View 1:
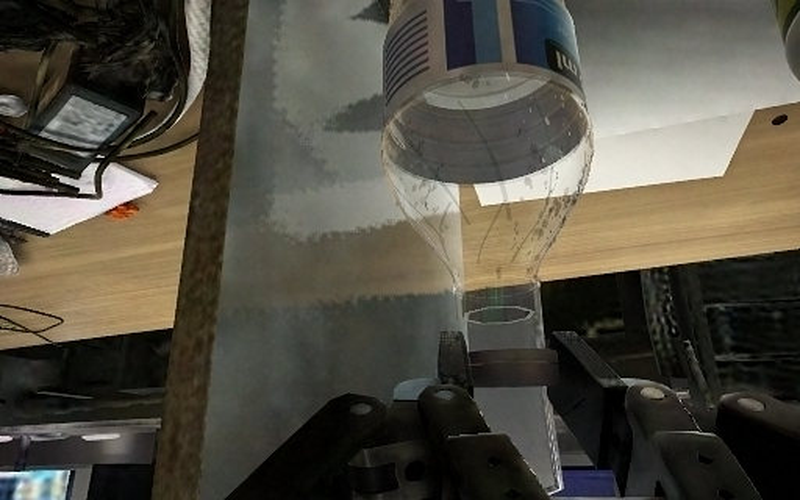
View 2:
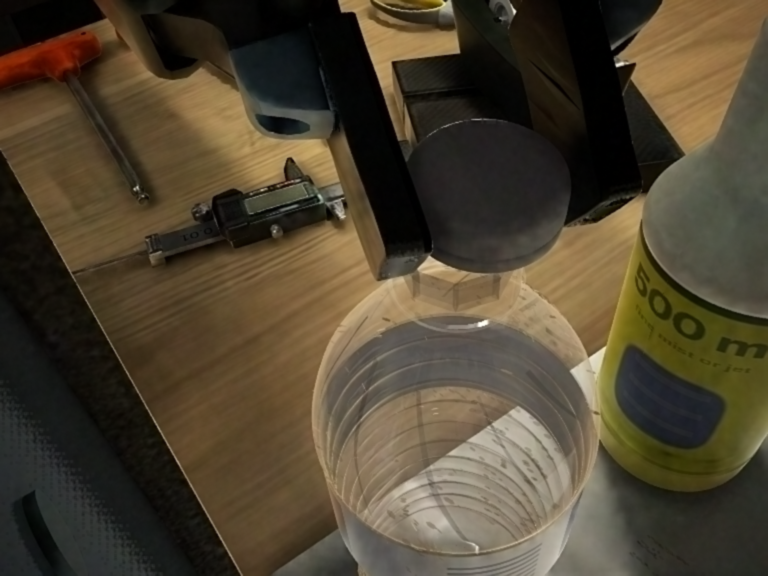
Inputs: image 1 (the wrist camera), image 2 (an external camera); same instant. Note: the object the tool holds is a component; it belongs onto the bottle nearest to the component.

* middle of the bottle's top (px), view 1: [498, 315]
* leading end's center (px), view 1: [509, 352]
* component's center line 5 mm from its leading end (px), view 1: [511, 370]
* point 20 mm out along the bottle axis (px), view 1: [503, 386]
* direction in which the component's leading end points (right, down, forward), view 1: [-0.02, -0.97, 0.25]
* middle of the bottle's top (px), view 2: [456, 245]
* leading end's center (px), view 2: [482, 211]
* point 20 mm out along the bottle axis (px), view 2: [458, 154]
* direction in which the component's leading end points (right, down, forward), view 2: [0.03, 0.58, 0.81]
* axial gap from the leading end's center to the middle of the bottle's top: 10 mm
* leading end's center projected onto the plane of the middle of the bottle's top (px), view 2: [480, 253]
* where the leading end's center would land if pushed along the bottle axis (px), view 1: [506, 318]

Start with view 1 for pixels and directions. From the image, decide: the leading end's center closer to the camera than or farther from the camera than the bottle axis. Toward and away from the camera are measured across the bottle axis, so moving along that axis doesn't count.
farther

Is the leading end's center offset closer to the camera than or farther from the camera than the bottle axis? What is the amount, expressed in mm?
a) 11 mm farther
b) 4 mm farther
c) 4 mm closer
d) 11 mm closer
b

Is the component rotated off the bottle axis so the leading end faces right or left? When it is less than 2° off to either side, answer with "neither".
neither

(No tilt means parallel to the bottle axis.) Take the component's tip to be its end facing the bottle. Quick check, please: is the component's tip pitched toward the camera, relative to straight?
Yes

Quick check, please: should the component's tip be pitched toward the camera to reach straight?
No
